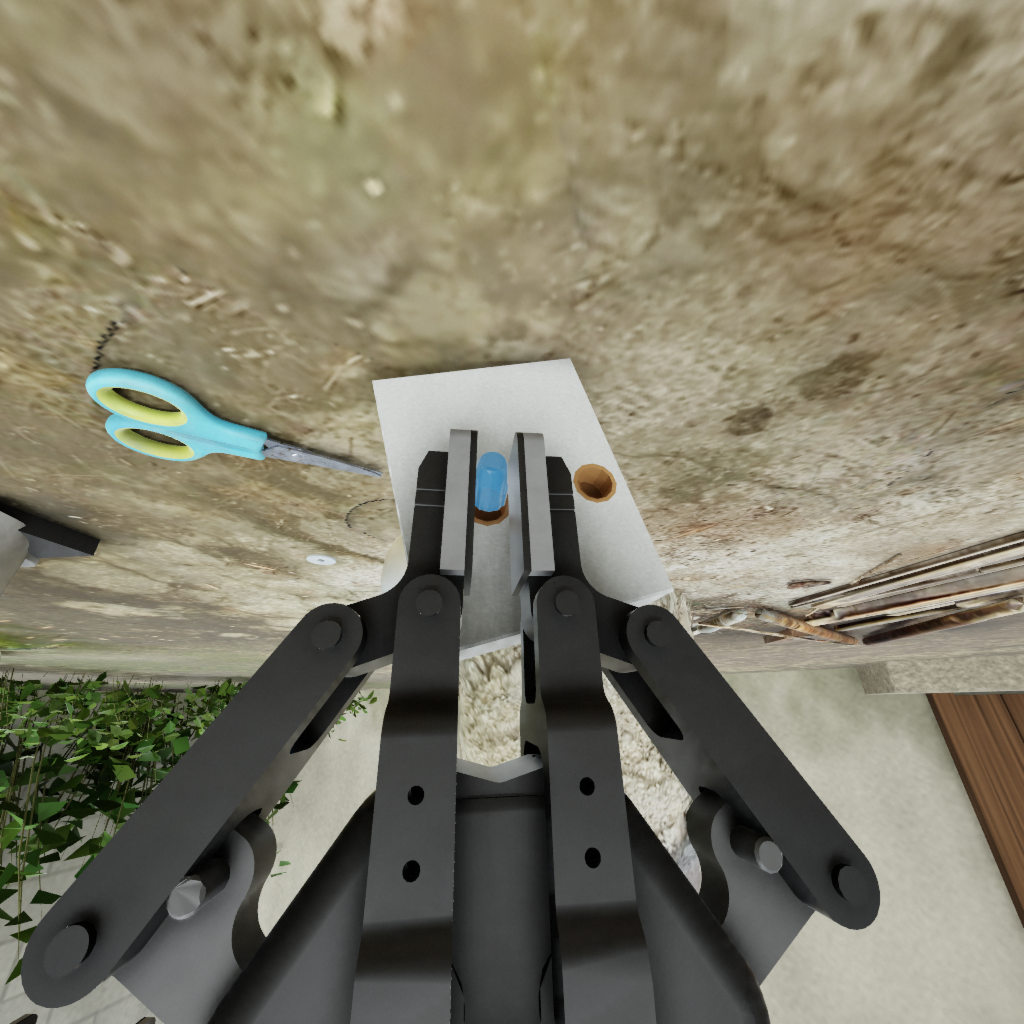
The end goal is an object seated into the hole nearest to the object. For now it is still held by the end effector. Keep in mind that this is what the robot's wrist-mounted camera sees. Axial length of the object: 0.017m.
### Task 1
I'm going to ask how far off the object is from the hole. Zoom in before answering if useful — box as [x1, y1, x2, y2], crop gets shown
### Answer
[430, 430, 550, 550]
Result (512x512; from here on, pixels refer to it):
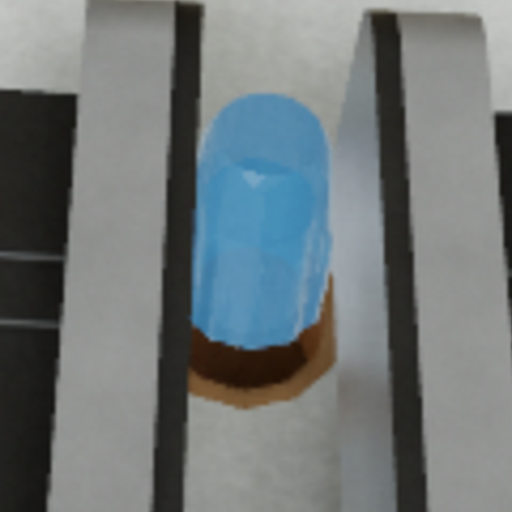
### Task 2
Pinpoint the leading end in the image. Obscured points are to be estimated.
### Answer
(249, 289)
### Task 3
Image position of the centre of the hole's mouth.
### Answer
(244, 314)
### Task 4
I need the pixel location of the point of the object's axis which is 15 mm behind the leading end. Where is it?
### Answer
(266, 153)
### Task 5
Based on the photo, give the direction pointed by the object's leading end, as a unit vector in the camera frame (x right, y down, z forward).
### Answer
[-0.12, 0.57, 0.81]
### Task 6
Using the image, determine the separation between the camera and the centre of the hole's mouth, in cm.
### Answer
13.0 cm
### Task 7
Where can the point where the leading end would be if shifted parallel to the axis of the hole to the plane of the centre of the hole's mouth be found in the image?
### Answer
(245, 307)
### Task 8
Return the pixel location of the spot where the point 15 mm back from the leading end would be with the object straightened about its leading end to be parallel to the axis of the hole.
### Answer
(268, 184)
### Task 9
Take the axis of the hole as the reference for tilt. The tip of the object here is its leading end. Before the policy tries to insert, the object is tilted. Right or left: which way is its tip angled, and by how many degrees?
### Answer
Right, 2 degrees
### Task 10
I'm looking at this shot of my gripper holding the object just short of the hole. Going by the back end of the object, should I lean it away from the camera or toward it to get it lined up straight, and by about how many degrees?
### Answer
Toward the camera, 9°
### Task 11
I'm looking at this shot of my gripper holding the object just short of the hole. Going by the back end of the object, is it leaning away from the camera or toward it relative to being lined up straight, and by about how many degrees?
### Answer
Away from the camera, 9°
